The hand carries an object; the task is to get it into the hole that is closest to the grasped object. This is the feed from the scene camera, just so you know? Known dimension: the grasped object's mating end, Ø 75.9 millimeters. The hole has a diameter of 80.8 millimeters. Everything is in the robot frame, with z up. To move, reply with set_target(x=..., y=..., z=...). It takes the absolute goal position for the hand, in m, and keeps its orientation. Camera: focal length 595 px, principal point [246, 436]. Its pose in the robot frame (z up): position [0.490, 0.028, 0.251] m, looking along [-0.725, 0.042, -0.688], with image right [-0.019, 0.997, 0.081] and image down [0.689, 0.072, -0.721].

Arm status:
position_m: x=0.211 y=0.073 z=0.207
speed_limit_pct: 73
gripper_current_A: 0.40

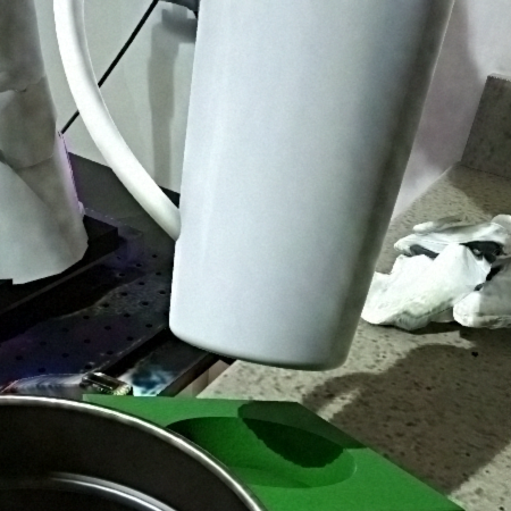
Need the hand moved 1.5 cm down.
set_target(x=0.211, y=0.073, z=0.192)
